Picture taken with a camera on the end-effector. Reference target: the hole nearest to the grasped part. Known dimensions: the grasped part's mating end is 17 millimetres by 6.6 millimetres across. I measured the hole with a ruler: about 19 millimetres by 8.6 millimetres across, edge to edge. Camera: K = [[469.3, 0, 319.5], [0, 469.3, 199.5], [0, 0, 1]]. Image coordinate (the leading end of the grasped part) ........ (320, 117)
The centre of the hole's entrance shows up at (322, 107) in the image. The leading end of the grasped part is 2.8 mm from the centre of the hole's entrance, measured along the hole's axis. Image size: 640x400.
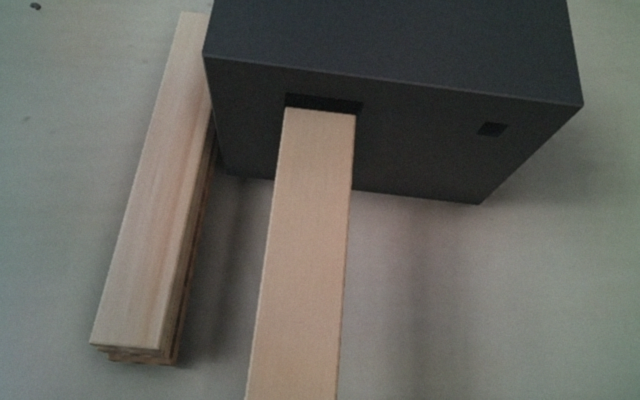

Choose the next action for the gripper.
It's lined up and straight, so push it straight in.
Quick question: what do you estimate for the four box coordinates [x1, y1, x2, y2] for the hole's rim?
[283, 91, 364, 122]
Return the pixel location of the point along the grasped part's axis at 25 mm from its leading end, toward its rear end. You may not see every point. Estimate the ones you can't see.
(310, 212)
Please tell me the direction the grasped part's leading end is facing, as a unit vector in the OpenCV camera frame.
[0.09, -0.91, 0.39]
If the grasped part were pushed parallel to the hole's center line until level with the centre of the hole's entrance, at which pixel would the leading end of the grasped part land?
(321, 107)
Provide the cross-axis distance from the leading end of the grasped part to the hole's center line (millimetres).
0.5
